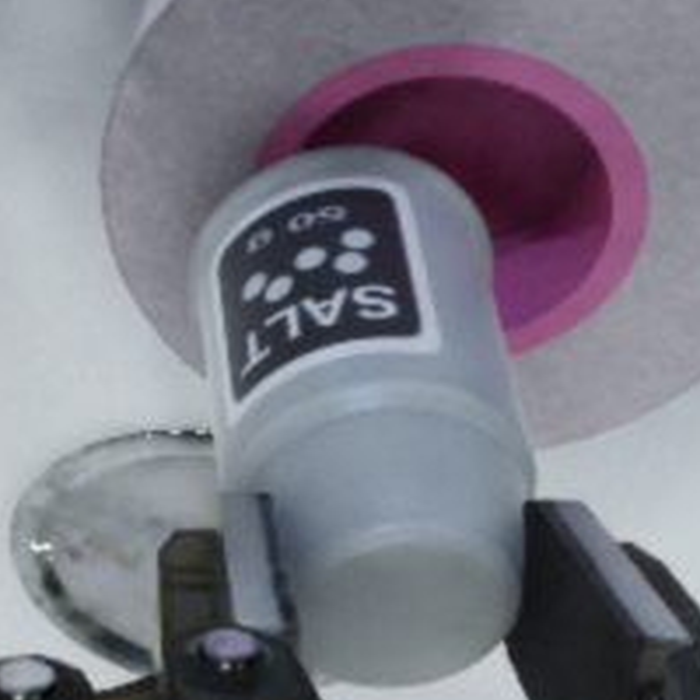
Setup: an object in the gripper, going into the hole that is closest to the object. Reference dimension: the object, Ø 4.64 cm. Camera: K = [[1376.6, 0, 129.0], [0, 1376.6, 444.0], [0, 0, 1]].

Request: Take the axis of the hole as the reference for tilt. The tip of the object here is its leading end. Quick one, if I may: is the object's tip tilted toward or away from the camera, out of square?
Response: Away

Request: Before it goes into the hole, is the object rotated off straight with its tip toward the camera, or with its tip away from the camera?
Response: It's rotated with its tip away from the camera.

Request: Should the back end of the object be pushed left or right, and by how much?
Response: Left, 10°

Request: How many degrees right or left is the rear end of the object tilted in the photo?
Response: 10° right.

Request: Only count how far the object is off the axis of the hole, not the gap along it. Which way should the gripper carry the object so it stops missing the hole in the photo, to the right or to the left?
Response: It should carry it to the right.

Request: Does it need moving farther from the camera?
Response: No.
